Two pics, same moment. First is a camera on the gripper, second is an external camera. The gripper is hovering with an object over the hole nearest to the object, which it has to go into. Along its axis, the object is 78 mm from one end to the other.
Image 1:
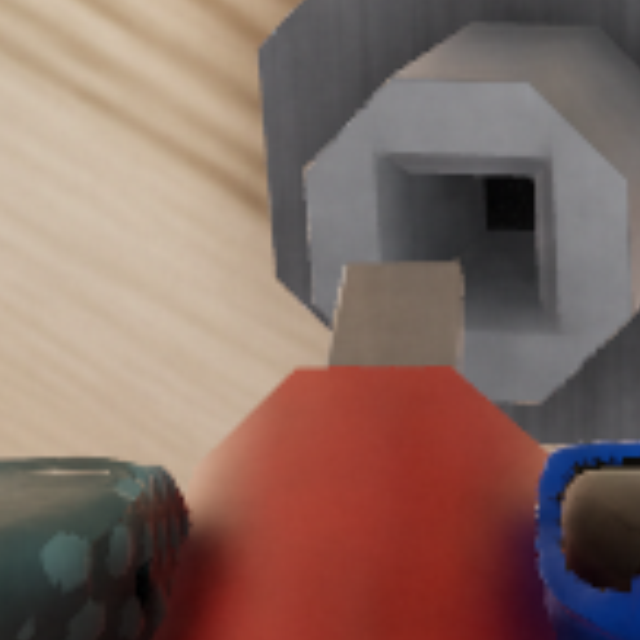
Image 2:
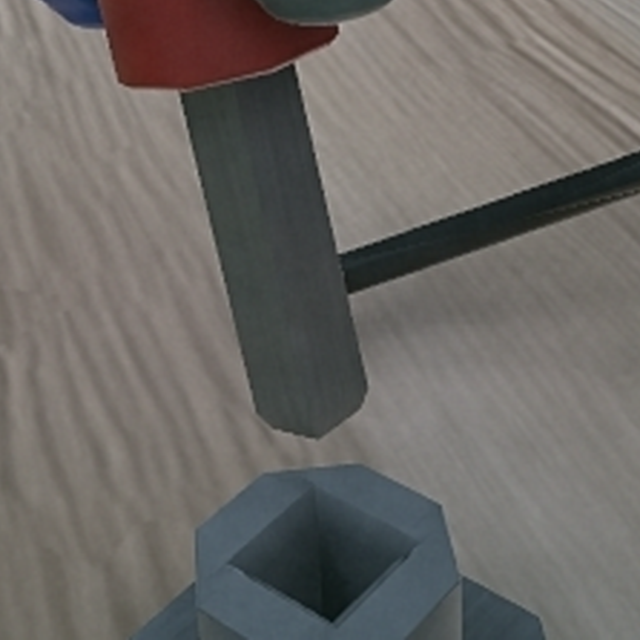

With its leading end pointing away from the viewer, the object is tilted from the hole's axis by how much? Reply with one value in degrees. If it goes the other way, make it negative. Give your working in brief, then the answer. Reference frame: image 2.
If it were straight, the object would be seen about 51° from end-on
It's seen about 64° from end-on
Its rear end leans 64 - 51 = 13° away from the viewer, so its leading end points toward the viewer
Final answer: -13
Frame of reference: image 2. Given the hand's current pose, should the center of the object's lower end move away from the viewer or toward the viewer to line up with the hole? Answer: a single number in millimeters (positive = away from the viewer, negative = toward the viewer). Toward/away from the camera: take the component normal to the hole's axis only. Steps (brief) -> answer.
Image 2: leading end at (317, 420), hole at (324, 553)
Image 1: leading end at (405, 307), hole at (466, 243)
Let g be the gap along the axis, d the offset away from image 2's camera, and s the offset to the right in image 2
s ≈ -0.1 mm
In image 2 it looks 11.0 mm out along the axis: 0.73 g + 0.68 d = 11.0
In image 1 it looks 0.3 mm across the axis (down is positive): 1.0 d - 0.04 s = 0.3
Solving: g = 14.8 mm, d = 0.3 mm
Final answer: -0.3
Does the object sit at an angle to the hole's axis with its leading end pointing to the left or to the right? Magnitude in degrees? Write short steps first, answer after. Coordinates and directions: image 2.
Leading end at (317, 420)
30 mm back along its center line: (242, 102)
If it were straight, that would be at (303, 122)
The difference has a component of 61.1 px to the left
At about 11.81 px/mm, that's 61.1 / 11.81 = 5.2 mm
Its rear end leans asin(5.2 / 30) = 10° that way, so its leading end points to the right
Final answer: 10° right
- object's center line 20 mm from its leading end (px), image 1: (392, 424)
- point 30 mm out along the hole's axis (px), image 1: (323, 379)
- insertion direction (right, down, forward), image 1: [0.23, -0.33, 0.92]
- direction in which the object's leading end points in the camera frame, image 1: [-0.04, -0.38, 0.93]
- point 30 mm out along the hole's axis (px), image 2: (311, 277)
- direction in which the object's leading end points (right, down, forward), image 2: [0.22, 0.96, 0.15]
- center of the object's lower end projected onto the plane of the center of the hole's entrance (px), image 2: (323, 551)
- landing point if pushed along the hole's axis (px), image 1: (469, 246)
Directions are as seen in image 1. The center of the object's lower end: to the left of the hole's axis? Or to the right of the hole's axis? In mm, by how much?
0.2 mm right
